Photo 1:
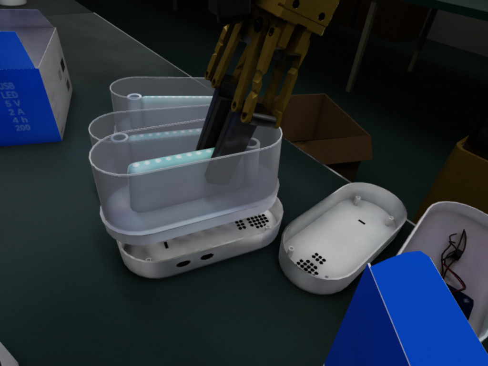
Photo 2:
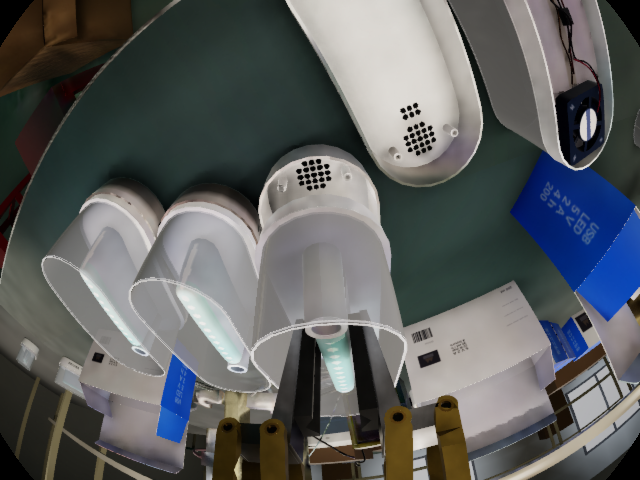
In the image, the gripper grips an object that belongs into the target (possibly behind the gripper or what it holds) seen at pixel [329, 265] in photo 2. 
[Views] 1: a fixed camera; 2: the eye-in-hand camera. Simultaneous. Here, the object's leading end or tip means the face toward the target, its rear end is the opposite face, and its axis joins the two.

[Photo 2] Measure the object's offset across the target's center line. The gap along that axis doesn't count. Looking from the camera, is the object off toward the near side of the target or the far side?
Far side
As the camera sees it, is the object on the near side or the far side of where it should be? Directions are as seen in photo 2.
the far side
